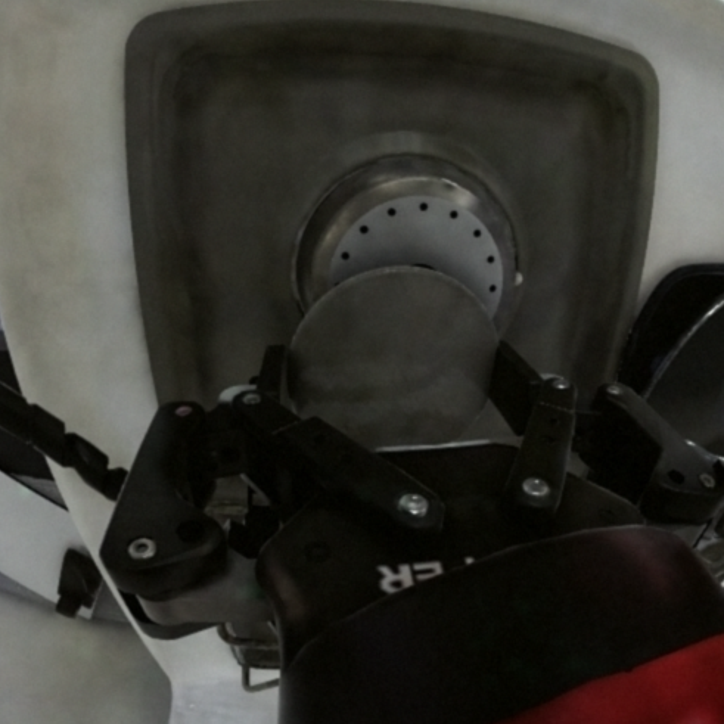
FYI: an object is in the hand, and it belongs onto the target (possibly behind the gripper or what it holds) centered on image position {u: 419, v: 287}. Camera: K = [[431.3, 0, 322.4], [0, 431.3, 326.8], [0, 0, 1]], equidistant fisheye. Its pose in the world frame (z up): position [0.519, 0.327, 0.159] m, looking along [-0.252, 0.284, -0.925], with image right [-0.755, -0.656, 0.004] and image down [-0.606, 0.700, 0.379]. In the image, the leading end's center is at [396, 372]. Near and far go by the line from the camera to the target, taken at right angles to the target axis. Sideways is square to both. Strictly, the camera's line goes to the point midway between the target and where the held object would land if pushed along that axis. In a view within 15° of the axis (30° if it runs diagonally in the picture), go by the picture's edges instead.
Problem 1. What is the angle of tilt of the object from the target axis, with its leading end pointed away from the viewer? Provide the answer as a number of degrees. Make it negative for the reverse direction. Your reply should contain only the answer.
0
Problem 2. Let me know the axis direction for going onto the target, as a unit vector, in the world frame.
[0.00, 0.00, -1.00]
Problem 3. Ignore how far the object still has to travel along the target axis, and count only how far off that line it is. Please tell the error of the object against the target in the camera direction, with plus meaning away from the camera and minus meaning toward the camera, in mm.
+23.3 mm
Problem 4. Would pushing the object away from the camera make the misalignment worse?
Yes
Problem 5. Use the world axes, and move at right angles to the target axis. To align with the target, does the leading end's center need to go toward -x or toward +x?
+x
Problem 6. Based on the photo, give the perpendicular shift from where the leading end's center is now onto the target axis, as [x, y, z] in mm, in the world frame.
[13.9, -28.6, 0.0]
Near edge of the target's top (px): [379, 204]
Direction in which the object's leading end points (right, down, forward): [-0.04, -0.36, 0.93]
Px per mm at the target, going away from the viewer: 2.5
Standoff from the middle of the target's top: 8.9 mm
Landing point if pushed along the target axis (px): [392, 361]
